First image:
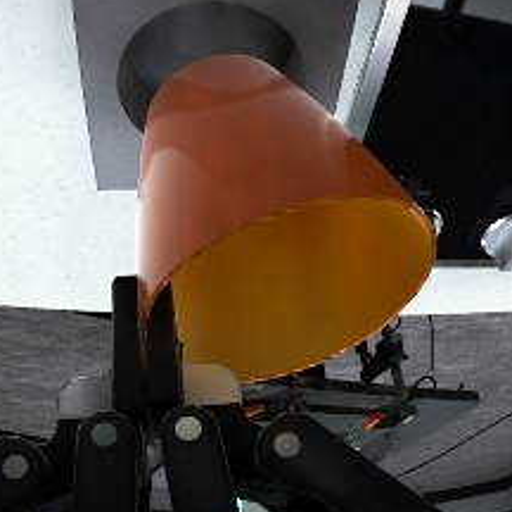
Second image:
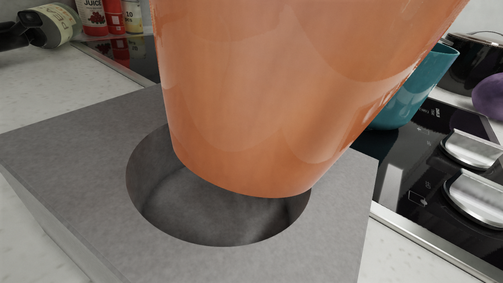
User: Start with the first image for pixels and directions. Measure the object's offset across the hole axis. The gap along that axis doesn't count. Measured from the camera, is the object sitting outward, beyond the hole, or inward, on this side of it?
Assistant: Outward
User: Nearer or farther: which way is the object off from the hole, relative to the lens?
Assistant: Farther
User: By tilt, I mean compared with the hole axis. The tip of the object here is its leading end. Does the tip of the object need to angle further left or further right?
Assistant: Further right
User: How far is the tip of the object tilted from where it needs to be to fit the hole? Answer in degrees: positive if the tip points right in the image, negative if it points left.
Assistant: -13°
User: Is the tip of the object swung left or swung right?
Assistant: It's swung left.
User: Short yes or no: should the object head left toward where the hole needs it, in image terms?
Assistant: Yes
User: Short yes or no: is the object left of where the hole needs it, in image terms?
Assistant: No
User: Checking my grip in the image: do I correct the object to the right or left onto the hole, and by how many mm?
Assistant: Left, 2 mm
